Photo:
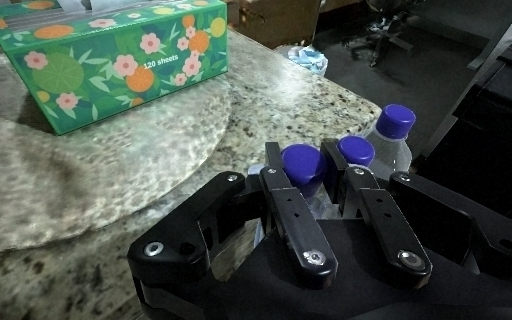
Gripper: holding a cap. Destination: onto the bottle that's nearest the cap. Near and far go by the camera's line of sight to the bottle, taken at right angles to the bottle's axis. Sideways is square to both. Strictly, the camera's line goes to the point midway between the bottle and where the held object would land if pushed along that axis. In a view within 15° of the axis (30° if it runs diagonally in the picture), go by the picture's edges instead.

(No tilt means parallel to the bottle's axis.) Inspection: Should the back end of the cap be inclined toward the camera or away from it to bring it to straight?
The back end should be inclined 3° away from the camera.
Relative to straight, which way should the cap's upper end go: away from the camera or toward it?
Its upper end should go away from the camera.
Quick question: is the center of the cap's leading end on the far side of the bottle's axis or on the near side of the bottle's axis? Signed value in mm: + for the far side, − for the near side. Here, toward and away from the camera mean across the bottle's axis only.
9
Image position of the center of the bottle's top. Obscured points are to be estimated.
(309, 208)
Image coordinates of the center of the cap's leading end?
(297, 180)
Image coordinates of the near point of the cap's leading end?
(291, 198)
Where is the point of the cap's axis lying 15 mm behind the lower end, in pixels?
(301, 165)
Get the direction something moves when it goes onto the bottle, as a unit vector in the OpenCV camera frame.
[-0.05, 0.68, 0.73]
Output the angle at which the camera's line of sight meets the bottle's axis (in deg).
36°
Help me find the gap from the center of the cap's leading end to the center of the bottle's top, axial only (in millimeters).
12 mm
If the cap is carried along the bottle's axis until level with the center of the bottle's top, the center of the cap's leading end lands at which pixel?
(294, 191)
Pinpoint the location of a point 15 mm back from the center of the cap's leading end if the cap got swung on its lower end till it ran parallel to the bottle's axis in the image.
(301, 164)
